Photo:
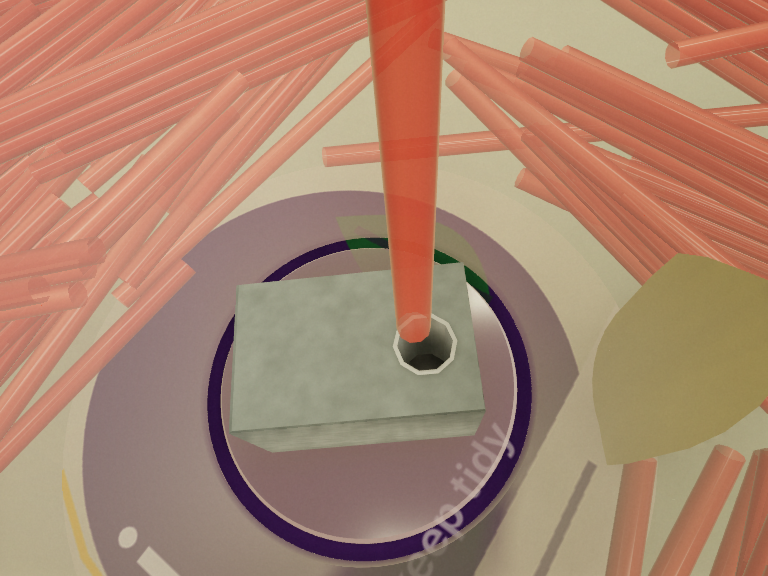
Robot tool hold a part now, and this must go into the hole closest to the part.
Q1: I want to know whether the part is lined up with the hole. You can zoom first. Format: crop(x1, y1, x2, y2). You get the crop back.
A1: crop(330, 210, 510, 390)
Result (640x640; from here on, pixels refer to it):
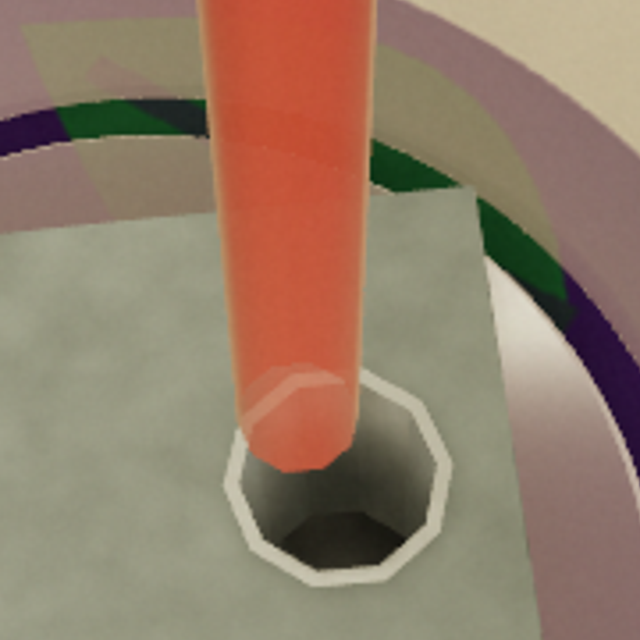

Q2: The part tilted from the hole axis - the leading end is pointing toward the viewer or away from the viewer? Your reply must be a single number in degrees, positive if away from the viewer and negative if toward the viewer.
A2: -4

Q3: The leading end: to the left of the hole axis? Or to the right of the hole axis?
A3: Left

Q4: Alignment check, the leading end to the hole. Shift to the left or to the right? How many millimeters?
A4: Right, 2 mm

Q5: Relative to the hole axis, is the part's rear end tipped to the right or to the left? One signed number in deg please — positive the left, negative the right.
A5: -2

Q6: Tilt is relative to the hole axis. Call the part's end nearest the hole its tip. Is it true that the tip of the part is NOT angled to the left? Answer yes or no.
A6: no

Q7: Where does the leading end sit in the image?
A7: [297, 416]

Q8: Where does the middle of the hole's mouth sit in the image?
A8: [337, 474]

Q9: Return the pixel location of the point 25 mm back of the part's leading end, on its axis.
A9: [290, 111]

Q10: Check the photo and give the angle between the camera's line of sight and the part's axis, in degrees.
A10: 24°

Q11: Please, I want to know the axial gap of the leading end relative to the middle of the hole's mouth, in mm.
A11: 8 mm

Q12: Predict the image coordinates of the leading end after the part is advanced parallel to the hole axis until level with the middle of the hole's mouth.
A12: [303, 470]

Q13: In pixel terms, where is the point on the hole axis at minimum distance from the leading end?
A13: [335, 420]

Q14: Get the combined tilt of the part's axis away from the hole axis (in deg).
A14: 5°
